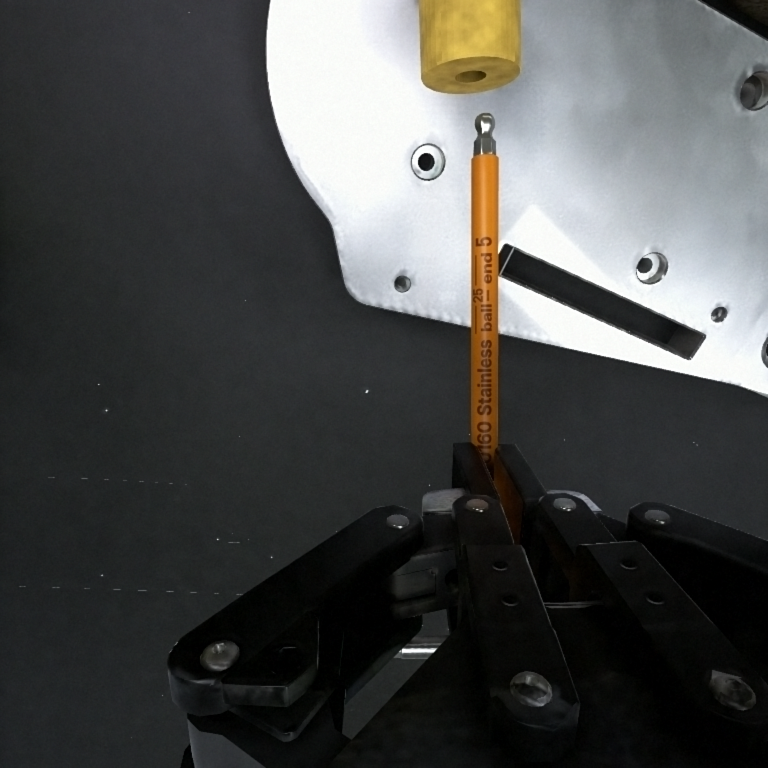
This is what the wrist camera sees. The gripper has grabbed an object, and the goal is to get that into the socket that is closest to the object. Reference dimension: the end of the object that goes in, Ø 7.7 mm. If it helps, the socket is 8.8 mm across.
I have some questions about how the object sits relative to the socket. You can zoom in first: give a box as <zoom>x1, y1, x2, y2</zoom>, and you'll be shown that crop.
<zoom>320, 0, 540, 220</zoom>
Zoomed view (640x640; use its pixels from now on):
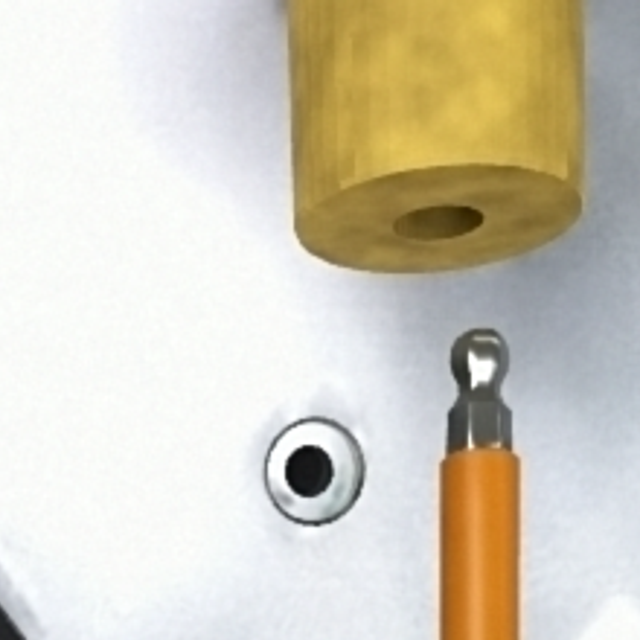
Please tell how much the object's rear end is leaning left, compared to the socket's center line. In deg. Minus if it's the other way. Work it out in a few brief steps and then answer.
Leading end at [479, 334]
20 mm back along its center line: [479, 545]
If it were straight, that would be at [483, 548]
The difference has a component of 3.8 px left
At about 10.35 px/mm, that's 3.8 / 10.35 = 0.4 mm
Its rear end leans asin(0.4 / 20) = 1° that way, so its leading end points right
So: +1
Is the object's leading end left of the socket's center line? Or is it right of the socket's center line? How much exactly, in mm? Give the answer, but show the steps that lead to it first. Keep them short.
Leading end at [479, 334], socket at [438, 223]
Gap along the axis ≈ 10.6 mm
Pushed straight in, it lands at [477, 218]
Its miss has a component of 40.0 px right
Scale that way ≈ 10.56 px/mm
Offset = 40.0 / 10.56 = 3.8 mm
So: 3.8 mm right
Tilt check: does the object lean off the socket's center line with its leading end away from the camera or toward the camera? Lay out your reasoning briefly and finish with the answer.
Leading end at [479, 334]
20 mm back along its center line: [479, 545]
If it were straight, that would be at [483, 548]
The difference has a component of 2.2 px toward the camera
At about 1.9 px/mm, that's 2.2 / 1.9 = 1.2 mm
Its rear end leans asin(1.2 / 20) = 3° that way, so its leading end points away from the camera
So: away
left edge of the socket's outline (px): [392, 228]
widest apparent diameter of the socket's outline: 92 px
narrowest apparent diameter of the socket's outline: 34 px
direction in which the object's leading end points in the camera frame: [-0.01, -1.00, -0.08]
